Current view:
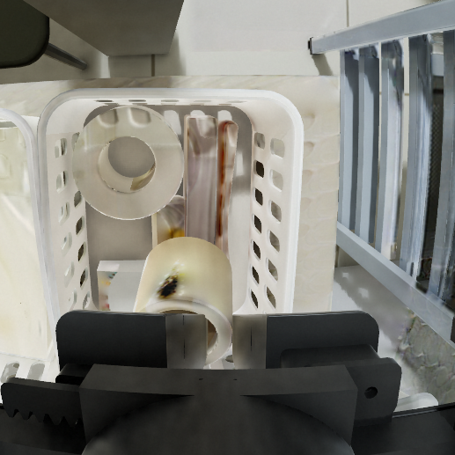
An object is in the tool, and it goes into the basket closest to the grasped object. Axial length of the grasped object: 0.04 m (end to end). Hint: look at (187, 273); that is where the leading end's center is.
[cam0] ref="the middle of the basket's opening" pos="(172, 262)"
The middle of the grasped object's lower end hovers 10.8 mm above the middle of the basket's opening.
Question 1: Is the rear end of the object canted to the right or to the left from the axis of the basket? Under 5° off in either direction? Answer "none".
Left

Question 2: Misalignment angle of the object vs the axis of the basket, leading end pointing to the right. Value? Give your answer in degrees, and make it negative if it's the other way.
9.5

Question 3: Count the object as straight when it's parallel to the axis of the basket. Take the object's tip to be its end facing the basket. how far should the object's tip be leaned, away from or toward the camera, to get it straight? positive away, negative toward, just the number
+13.7°

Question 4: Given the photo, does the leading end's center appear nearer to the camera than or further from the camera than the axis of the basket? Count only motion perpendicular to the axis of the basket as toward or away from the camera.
Further

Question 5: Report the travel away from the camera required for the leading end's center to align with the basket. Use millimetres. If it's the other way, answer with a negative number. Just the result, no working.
-2.1

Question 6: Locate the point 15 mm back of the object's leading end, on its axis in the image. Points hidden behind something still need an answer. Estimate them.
(185, 294)

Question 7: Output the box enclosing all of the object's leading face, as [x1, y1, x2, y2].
[144, 236, 231, 305]

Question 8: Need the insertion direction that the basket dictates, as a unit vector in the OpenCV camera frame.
[-0.12, -0.17, 0.98]

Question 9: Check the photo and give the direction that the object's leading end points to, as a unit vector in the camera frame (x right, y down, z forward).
[0.02, -0.41, 0.91]

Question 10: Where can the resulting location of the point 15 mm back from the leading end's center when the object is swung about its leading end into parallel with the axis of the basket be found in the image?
(190, 287)

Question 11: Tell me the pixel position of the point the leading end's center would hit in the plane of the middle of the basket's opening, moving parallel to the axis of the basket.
(186, 264)

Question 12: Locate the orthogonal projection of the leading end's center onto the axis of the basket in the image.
(172, 271)
